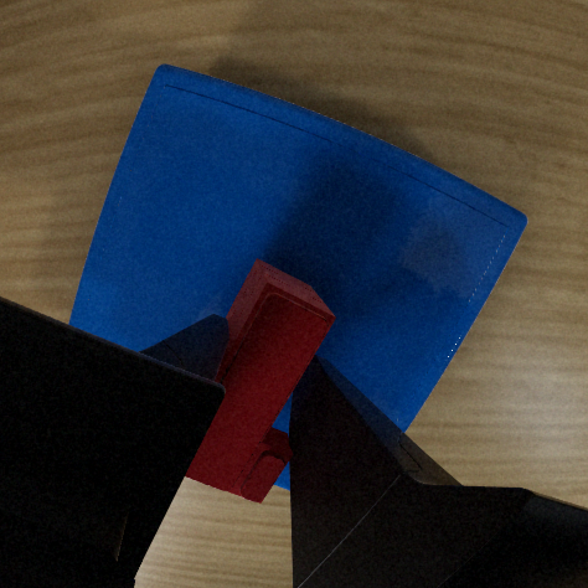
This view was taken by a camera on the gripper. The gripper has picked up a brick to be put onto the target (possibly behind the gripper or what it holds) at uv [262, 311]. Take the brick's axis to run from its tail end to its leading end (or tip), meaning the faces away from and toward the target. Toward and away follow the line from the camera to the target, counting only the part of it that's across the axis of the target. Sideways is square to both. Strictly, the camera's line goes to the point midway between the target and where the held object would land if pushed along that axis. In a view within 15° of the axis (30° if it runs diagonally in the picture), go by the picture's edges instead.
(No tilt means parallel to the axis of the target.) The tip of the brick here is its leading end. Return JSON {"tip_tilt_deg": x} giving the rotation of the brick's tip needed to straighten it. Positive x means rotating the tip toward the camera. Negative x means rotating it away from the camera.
{"tip_tilt_deg": 6}

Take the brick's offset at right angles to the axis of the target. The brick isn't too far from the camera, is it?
Yes, it is.

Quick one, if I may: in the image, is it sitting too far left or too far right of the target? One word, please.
left

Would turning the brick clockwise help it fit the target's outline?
No.

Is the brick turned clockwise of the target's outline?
Yes.

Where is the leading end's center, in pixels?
(241, 350)

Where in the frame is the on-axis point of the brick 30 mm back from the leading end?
(247, 402)

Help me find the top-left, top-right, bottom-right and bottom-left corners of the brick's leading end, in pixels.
(256, 258), (310, 285), (228, 431), (178, 410)

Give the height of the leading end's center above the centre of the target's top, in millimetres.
5.3 mm

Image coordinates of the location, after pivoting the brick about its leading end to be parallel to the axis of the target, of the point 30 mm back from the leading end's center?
(216, 404)

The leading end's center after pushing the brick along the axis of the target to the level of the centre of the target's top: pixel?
(244, 343)
